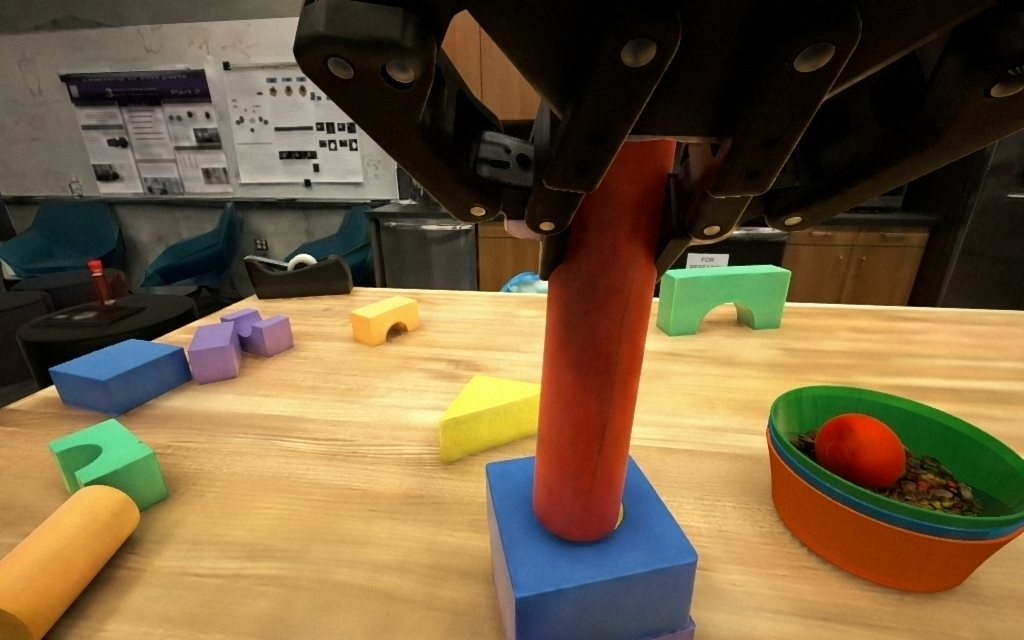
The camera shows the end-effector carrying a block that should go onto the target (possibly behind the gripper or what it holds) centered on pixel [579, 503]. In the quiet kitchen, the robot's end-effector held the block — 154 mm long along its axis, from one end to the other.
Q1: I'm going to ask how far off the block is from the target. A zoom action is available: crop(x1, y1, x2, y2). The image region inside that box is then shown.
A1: crop(310, 120, 820, 630)
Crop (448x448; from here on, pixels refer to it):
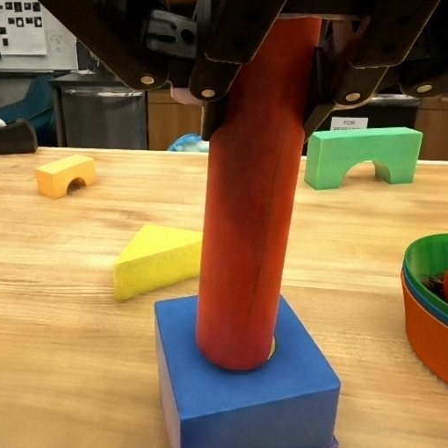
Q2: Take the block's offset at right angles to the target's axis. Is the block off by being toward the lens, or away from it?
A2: Toward the lens, 6 mm.
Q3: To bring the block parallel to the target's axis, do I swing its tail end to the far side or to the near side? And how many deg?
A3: 1° to the far side
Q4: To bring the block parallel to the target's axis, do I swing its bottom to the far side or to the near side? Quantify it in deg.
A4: 1° to the near side
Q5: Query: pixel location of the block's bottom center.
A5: (232, 340)
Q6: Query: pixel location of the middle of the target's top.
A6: (237, 336)
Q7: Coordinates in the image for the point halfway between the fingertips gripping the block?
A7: (251, 122)
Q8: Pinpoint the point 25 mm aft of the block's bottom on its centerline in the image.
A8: (237, 300)
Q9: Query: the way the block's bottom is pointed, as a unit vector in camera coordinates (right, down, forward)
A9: [-0.04, 0.92, 0.39]
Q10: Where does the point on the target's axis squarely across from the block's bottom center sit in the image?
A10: (237, 332)
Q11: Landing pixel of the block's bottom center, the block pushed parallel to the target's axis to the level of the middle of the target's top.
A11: (232, 344)
